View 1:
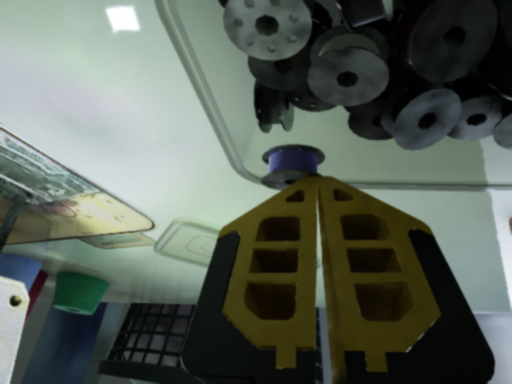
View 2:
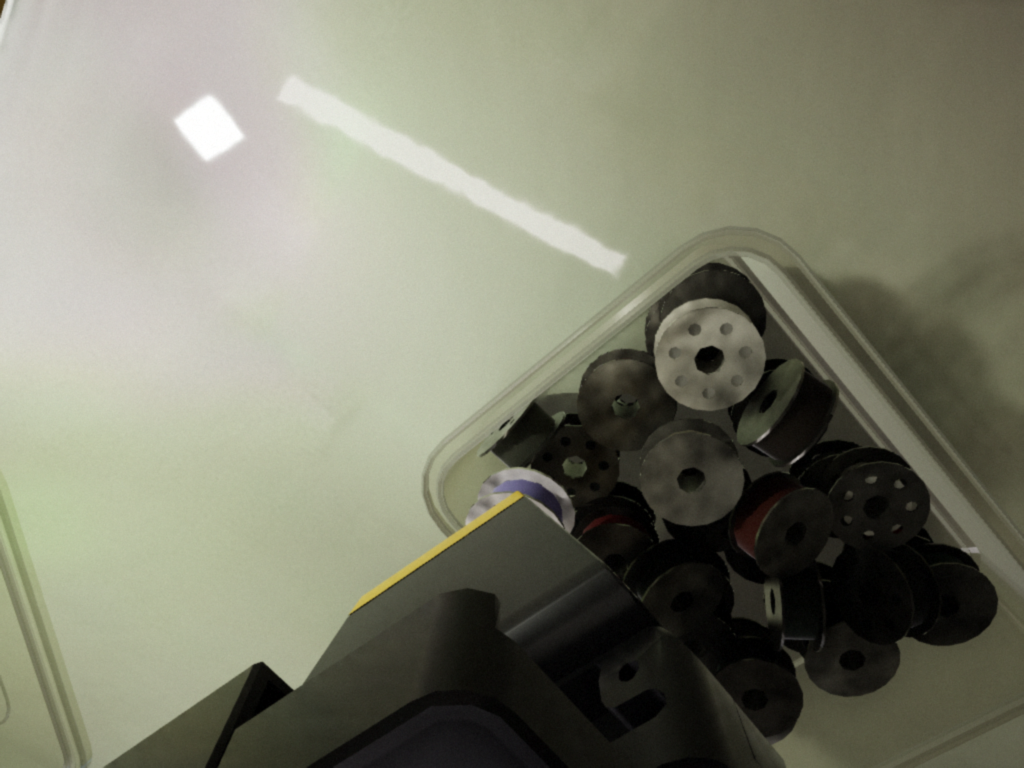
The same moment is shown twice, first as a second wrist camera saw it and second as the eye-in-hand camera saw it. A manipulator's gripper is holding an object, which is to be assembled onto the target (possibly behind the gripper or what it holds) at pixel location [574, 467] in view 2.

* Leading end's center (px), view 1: [293, 156]
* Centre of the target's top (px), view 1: [314, 91]
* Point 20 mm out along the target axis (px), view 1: [310, 139]
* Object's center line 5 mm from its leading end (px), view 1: [293, 171]
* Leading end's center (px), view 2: [526, 508]
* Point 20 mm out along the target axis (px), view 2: [567, 507]
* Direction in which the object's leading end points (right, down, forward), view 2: [0.26, -0.48, 0.84]
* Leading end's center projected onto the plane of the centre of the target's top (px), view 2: [538, 463]
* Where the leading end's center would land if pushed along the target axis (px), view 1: [299, 104]
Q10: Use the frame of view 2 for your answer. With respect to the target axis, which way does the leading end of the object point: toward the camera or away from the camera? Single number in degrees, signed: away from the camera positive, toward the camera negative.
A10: -11.8
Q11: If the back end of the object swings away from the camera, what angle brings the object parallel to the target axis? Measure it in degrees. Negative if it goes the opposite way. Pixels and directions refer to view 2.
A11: -11.8
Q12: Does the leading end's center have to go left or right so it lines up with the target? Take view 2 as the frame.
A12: Right
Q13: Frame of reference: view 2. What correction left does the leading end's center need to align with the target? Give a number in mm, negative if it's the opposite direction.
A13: -8.4
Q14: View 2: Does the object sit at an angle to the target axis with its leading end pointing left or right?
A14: Right
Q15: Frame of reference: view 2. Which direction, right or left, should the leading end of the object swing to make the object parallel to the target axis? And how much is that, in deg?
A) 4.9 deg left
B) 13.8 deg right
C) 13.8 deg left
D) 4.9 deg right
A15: A
